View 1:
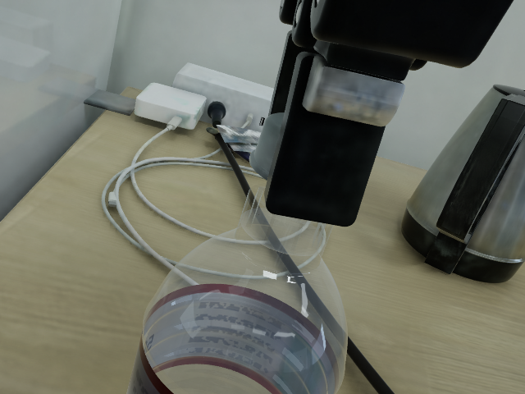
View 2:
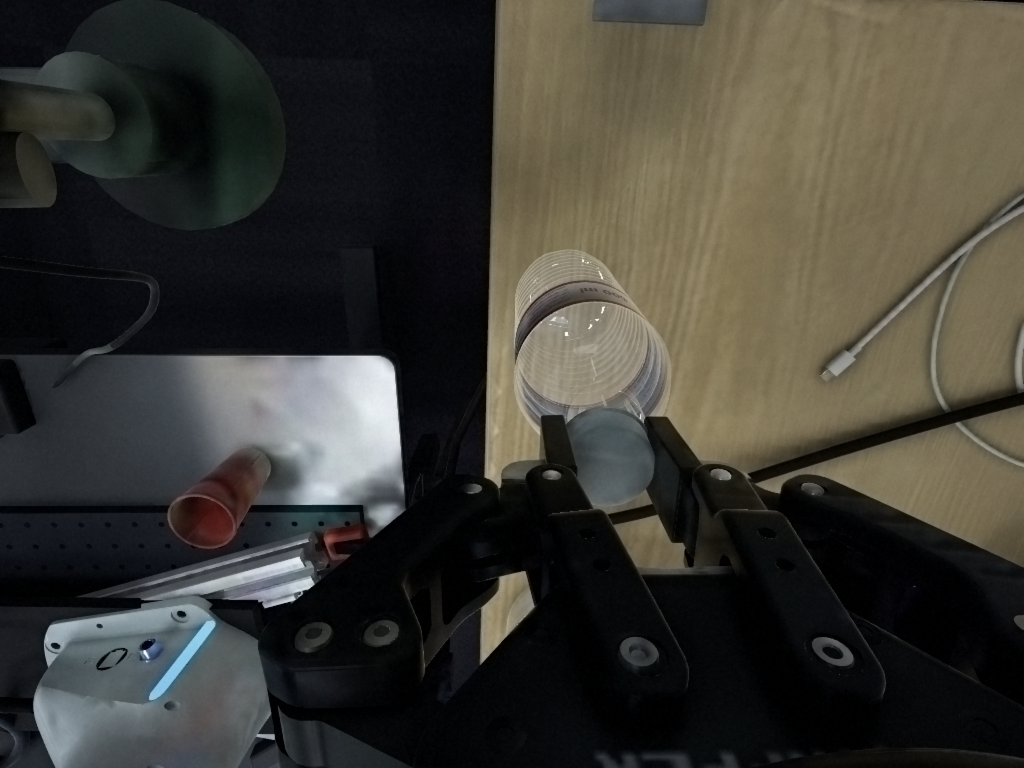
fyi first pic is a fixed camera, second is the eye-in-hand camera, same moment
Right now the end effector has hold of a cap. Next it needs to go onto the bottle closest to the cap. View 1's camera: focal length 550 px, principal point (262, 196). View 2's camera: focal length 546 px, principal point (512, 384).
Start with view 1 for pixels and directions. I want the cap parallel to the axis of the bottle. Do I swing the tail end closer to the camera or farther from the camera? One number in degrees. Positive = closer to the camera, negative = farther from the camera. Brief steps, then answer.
If it were straight, the cap would be seen about 70° from end-on
It's seen about 70° from end-on
Its tail end leans 70 - 70 = 0°
So: 0

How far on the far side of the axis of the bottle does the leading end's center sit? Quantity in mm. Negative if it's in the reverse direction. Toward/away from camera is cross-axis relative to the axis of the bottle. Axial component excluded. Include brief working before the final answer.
View 1: leading end at (302, 174), bottle at (292, 203)
View 2: leading end at (603, 448), bottle at (610, 435)
Let g be the gap along the axis, d the offset away from view 1's camera, and s the offset to the right in view 1
s ≈ 0.0 mm
In view 1 it looks 8.0 mm out along the axis: 0.92 g + 0.4 d = 8.0
In view 2 it looks -3.3 mm across the axis (right is positive): 0.84 d - 0.55 s = -3.3
Solving: g = 10.4 mm, d = -3.9 mm
So: -3.9

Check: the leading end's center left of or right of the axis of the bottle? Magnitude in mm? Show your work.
Leading end at (302, 174), bottle at (292, 203)
Gap along the axis ≈ 10.5 mm
Pushed straight on, it lands at (290, 209)
Its miss has a component of 0.2 px left
Scale that way ≈ 3.67 px/mm
Offset = 0.2 / 3.67 = 0.1 mm
So: left, 0.1 mm

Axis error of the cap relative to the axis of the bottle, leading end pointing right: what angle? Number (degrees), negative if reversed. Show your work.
Leading end at (302, 174)
10 mm back along its center line: (314, 139)
If it were straight, that would be at (314, 139)
The difference has a component of 0.1 px left
At about 3.94 px/mm, that's 0.1 / 3.94 = 0.0 mm
Its tail end leans asin(0.0 / 10) = 0° that way
So: 0

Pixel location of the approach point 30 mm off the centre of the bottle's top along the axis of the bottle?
(328, 101)

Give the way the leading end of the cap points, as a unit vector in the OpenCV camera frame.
[-0.28, 0.88, 0.39]

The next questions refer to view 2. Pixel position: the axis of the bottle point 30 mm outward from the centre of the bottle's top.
(627, 486)

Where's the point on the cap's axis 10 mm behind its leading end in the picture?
(608, 465)

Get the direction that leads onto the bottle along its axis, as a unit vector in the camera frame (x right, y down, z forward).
[0.01, -0.39, 0.92]

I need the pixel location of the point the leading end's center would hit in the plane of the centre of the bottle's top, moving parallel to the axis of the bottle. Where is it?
(598, 432)

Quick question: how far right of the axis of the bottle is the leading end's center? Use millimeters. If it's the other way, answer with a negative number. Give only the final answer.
-3.4

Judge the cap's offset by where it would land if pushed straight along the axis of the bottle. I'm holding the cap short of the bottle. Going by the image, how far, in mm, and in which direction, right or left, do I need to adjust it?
3.4 mm, right
